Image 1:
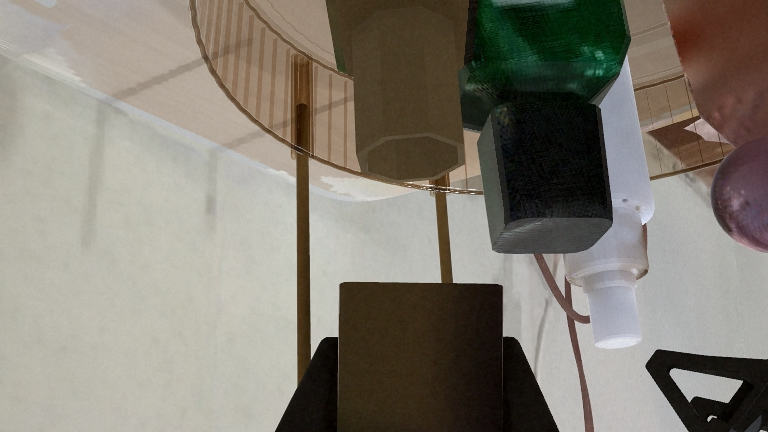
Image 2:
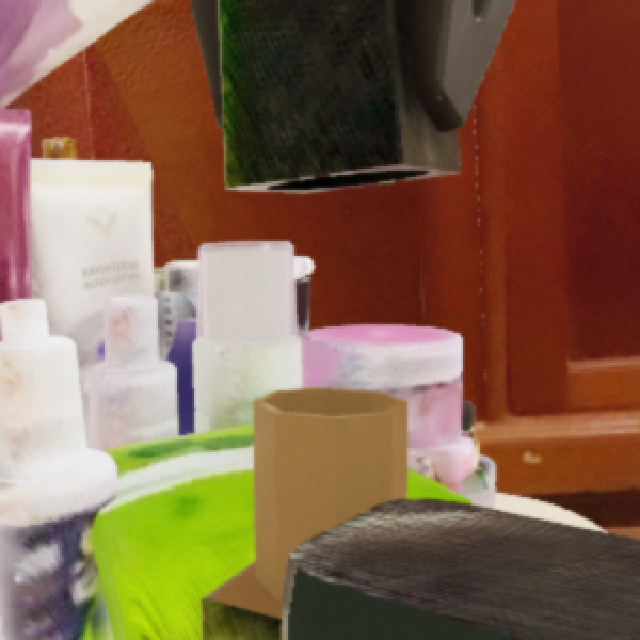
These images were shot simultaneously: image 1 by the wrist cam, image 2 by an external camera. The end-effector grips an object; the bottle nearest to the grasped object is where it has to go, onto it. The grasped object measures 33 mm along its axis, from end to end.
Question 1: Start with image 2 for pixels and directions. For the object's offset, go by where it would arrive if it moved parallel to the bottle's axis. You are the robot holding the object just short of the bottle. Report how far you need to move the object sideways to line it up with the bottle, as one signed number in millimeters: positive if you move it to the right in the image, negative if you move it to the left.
-3 mm
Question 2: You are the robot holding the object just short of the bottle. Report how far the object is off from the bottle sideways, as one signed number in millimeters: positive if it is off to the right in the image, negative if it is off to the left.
+3 mm
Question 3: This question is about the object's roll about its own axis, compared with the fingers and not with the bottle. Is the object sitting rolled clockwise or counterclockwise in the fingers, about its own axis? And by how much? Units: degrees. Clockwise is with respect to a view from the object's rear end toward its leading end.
Clockwise, 2 degrees
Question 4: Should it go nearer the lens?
Yes
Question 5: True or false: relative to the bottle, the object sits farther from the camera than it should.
True
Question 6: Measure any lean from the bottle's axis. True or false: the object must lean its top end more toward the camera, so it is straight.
True
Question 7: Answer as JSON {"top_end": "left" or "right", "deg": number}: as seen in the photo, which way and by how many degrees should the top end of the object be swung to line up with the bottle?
{"top_end": "right", "deg": 3}
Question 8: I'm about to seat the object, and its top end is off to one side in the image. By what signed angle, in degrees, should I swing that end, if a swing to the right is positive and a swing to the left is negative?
3°
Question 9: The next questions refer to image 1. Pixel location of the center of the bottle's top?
x=411, y=159
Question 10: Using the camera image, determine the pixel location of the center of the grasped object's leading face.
x=420, y=310
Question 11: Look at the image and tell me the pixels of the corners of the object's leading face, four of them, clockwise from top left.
x=337, y=281, x=504, y=283, x=489, y=334, x=350, y=332
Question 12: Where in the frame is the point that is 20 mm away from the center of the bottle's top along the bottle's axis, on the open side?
x=417, y=250
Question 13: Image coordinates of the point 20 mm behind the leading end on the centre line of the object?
x=419, y=421
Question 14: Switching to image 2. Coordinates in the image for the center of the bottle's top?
x=329, y=401
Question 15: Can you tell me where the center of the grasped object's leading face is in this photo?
x=345, y=181
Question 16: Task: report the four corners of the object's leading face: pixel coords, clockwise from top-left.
x=220, y=189, x=398, y=164, x=464, y=173, x=306, y=193
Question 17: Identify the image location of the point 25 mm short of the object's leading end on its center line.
x=336, y=20
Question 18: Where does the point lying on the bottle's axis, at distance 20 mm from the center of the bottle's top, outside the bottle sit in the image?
x=328, y=274
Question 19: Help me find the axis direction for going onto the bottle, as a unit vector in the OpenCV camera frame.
[0.04, 0.99, 0.14]
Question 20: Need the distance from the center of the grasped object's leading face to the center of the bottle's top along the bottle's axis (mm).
34 mm
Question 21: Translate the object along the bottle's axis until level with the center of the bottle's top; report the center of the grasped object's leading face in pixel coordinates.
x=345, y=392
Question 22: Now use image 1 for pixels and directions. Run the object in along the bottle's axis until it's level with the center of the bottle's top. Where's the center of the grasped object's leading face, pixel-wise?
x=409, y=142
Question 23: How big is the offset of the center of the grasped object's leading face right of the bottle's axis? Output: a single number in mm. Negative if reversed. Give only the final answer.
0
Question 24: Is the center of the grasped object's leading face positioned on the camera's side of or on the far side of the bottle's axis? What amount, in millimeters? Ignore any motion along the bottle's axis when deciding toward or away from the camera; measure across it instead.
Camera's side, 7 mm
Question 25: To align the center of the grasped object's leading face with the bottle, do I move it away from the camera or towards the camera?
Away
